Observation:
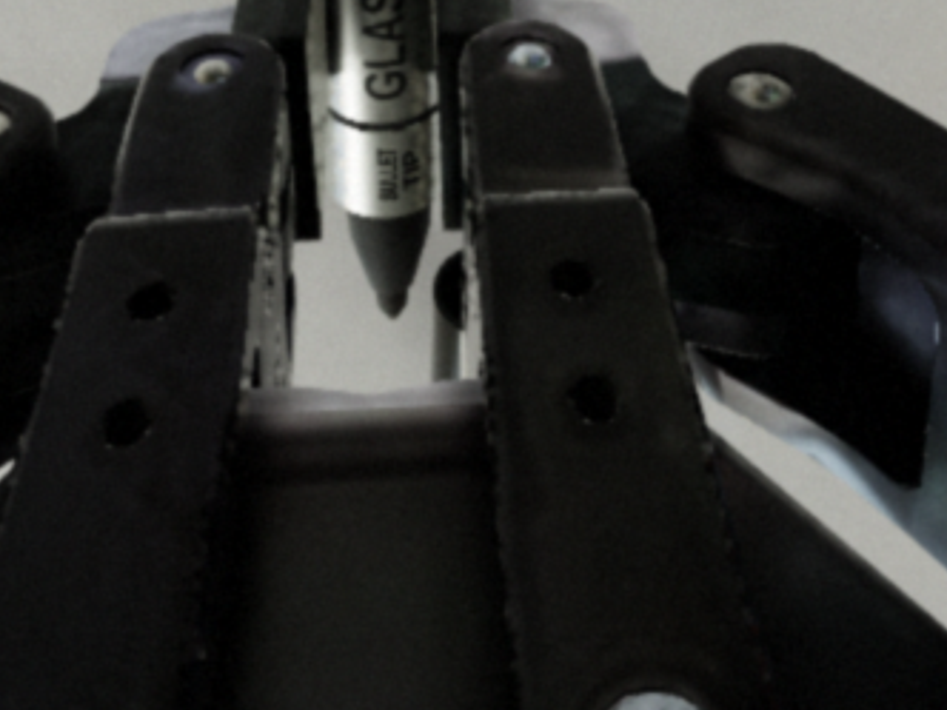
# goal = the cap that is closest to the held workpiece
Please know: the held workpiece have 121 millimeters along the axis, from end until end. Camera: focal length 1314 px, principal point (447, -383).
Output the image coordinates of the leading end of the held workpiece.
(392, 316)
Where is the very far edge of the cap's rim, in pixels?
(483, 249)
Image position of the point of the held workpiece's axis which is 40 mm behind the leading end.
(382, 59)
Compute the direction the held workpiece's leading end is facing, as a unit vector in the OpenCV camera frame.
[0.01, 0.94, 0.35]
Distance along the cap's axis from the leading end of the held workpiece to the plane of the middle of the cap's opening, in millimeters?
17.7 mm
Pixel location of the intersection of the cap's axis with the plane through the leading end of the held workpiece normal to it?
(484, 198)
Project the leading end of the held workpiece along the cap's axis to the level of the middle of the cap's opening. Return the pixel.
(397, 410)
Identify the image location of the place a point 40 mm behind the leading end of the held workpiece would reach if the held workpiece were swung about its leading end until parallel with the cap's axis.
(380, 72)
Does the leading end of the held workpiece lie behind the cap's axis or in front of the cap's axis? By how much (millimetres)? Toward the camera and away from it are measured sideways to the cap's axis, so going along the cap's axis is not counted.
In front, 18.3 mm
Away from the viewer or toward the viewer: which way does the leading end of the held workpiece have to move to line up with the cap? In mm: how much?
Away, 18.3 mm
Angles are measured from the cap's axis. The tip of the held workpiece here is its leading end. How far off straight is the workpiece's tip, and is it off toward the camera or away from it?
3°, toward the camera
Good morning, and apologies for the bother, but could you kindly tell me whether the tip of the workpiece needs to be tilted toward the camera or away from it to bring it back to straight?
Away
